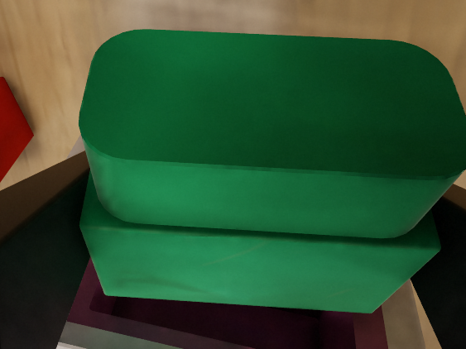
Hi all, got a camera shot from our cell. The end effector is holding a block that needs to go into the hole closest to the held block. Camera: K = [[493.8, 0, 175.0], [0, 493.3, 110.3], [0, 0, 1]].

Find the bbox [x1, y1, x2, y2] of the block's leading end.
[103, 179, 374, 314]
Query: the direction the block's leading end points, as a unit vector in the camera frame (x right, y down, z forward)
[0.00, 0.61, 0.79]
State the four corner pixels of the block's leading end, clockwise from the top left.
[120, 179], [353, 193], [374, 314], [103, 295]
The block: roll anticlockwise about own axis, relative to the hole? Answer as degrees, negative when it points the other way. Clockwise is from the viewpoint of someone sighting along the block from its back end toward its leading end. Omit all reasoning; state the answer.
8
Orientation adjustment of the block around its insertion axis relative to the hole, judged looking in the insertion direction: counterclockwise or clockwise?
clockwise
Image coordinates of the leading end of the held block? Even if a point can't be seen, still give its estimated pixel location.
[236, 241]
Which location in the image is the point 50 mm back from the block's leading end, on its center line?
[263, 124]
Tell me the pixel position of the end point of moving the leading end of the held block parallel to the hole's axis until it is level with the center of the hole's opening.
[227, 280]
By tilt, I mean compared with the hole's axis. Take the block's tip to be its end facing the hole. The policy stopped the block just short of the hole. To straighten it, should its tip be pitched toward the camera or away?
Its tip should be pitched toward the camera.
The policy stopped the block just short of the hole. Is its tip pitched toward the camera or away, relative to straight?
Its tip is pitched away from the camera.
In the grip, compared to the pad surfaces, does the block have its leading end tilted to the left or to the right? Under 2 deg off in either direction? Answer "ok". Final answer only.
ok
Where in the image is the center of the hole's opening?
[227, 280]
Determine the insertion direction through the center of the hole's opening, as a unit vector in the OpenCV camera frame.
[-0.08, 0.81, 0.58]
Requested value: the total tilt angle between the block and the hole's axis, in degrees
17 deg
